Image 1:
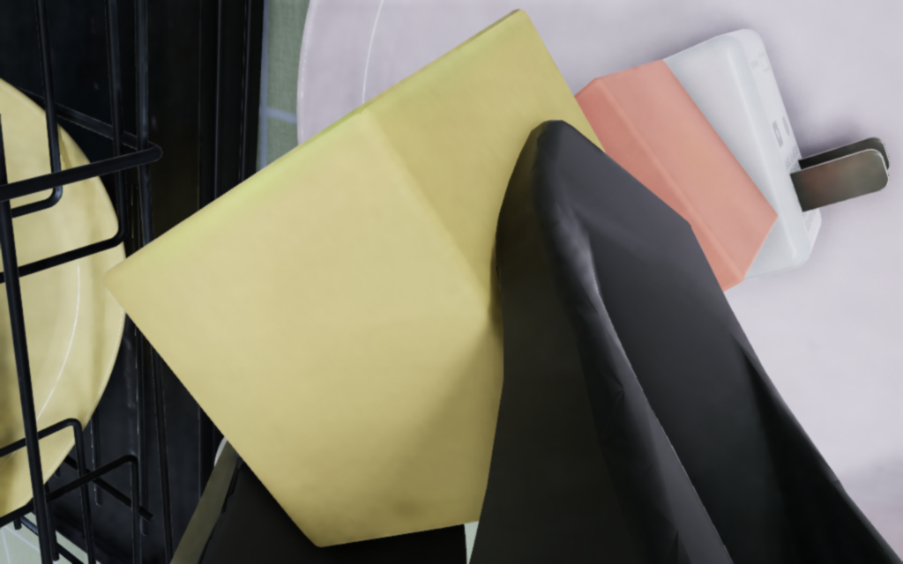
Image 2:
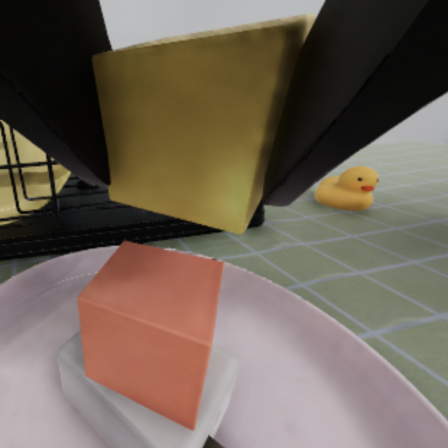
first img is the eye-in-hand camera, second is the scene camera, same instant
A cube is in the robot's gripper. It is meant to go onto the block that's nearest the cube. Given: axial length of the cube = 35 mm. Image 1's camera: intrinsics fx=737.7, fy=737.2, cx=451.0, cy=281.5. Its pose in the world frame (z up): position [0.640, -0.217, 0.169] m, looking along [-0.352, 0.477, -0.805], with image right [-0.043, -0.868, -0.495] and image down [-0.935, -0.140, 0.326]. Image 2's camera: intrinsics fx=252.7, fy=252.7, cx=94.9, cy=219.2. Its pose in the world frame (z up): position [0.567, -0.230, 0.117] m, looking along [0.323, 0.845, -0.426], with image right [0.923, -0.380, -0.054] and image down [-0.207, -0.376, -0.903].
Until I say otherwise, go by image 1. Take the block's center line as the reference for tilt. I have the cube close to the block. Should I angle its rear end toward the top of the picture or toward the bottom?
Top

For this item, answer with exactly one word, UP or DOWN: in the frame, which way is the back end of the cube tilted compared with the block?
DOWN

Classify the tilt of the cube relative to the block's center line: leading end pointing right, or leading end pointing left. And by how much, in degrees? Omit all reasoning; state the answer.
Left, 7°

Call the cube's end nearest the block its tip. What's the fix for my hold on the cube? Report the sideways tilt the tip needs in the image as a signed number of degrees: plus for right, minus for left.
7°

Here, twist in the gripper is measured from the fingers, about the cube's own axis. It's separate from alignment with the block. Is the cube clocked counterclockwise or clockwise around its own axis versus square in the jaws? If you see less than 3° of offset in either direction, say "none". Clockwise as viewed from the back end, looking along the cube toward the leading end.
Clockwise

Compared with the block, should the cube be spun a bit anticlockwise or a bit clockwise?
anticlockwise

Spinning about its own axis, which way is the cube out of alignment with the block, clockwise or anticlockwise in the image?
It's out clockwise.

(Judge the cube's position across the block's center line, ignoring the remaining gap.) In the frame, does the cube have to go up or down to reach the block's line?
It has to go down in the frame.

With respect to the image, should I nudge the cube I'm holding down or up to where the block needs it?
down
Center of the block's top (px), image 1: (575, 243)
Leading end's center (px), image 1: (479, 207)
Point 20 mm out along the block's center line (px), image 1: (520, 287)
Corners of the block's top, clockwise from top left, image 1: (434, 213), (596, 74), (747, 280), (558, 384)
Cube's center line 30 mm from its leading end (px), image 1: (358, 347)
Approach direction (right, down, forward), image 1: [0.50, -0.33, 0.81]
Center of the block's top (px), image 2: (155, 277)
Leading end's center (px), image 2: (192, 185)
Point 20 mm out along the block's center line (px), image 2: (159, 217)
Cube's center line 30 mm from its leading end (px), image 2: (201, 60)
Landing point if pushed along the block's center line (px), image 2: (183, 263)
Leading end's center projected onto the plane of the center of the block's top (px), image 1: (563, 163)

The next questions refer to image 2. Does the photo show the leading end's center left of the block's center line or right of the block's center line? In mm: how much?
Right, 8 mm

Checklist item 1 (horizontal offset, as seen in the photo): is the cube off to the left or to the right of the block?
Right
